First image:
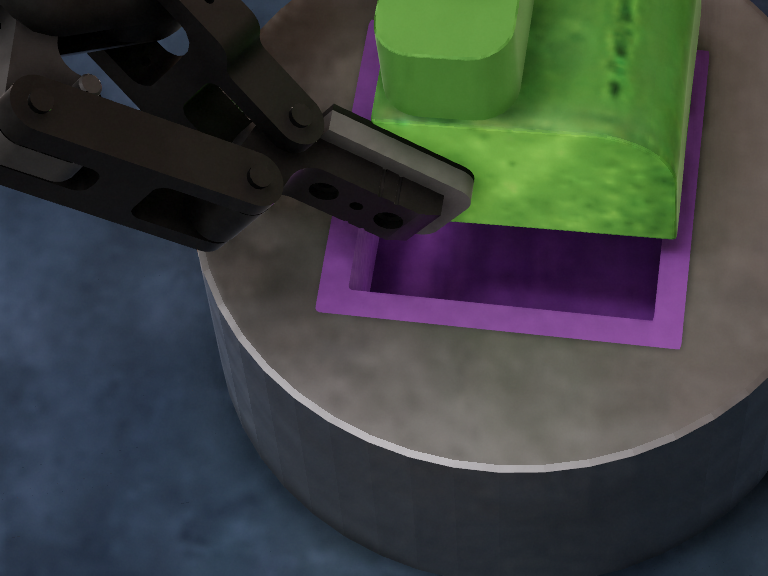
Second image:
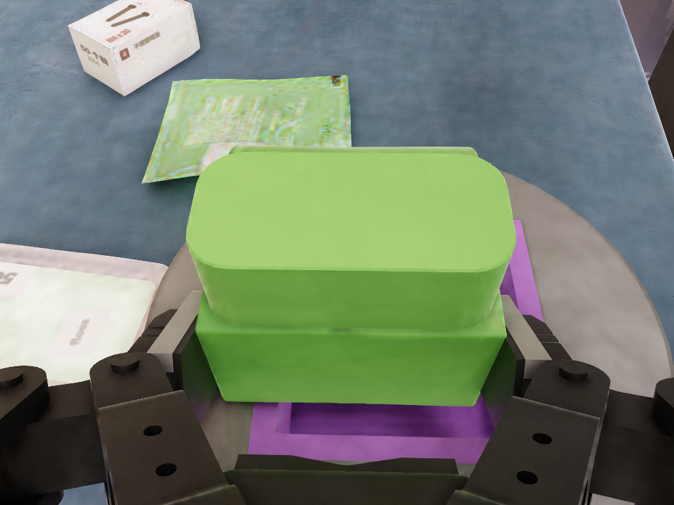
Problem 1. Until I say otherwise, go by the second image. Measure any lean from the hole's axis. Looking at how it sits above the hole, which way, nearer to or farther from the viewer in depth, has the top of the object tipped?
Toward the viewer
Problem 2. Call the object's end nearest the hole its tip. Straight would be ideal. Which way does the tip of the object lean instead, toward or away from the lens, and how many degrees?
Away from the lens, 3°
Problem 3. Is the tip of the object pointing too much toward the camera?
No
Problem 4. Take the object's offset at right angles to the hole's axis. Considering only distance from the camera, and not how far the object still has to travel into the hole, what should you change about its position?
Move it closer to the camera
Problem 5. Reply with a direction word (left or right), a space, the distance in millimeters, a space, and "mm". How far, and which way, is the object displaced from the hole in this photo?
left 15.5 mm
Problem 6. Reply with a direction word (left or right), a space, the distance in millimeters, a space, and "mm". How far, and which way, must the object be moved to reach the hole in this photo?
right 15.5 mm
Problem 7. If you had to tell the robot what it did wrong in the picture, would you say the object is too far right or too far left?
I'd say it's too far left.
